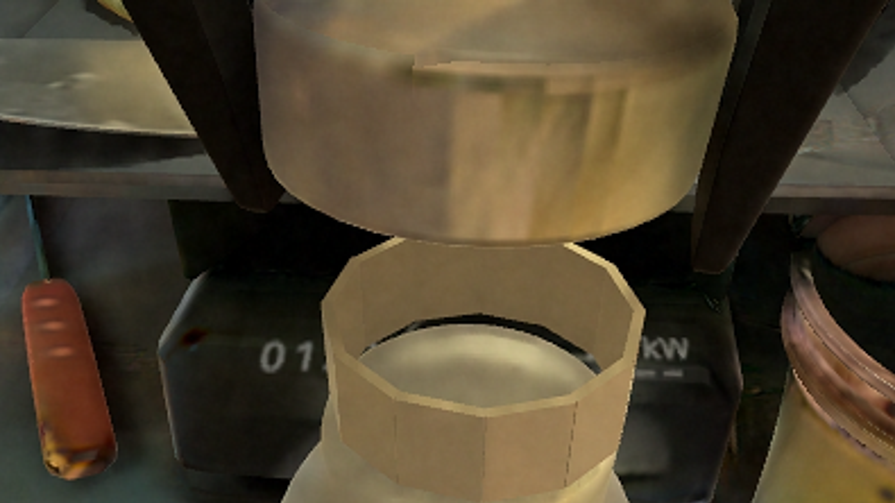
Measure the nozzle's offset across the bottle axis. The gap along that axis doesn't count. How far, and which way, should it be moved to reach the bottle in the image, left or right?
0.8 mm right

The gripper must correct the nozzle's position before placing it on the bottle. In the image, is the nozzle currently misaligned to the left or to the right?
To the left

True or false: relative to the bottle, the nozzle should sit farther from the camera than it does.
True
